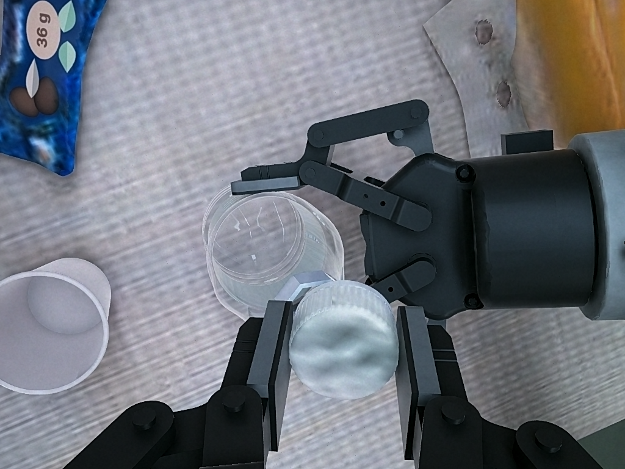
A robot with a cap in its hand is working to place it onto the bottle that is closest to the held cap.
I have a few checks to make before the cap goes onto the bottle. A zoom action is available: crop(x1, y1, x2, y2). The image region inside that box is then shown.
crop(250, 210, 450, 410)
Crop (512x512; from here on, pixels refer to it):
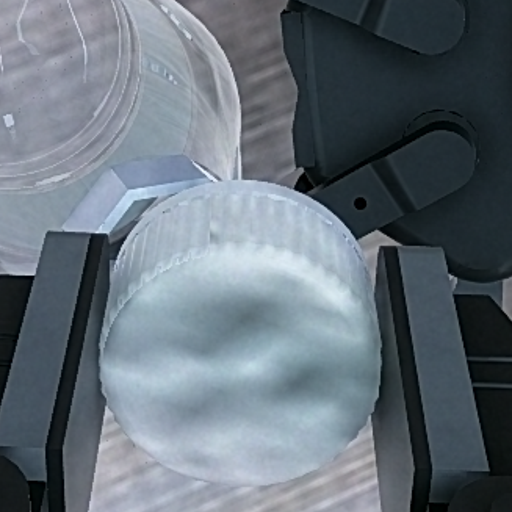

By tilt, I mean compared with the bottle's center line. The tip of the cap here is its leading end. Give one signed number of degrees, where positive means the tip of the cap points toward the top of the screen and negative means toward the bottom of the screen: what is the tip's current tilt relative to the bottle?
13

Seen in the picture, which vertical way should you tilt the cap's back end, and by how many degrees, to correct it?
Up, 13°

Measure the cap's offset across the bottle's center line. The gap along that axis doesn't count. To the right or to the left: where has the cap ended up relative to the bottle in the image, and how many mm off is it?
To the right, 5.8 mm

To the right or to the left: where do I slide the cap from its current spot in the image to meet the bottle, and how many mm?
To the left, 5.8 mm

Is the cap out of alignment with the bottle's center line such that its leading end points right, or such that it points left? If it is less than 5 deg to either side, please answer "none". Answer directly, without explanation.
Right

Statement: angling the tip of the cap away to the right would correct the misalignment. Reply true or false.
false
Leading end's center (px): [241, 295]
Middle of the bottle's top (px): [179, 278]
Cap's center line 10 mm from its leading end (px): [239, 341]
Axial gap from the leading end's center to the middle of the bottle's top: 7.8 mm
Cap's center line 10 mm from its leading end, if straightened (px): [265, 323]
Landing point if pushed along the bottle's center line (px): [224, 276]
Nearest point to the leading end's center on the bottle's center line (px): [194, 297]
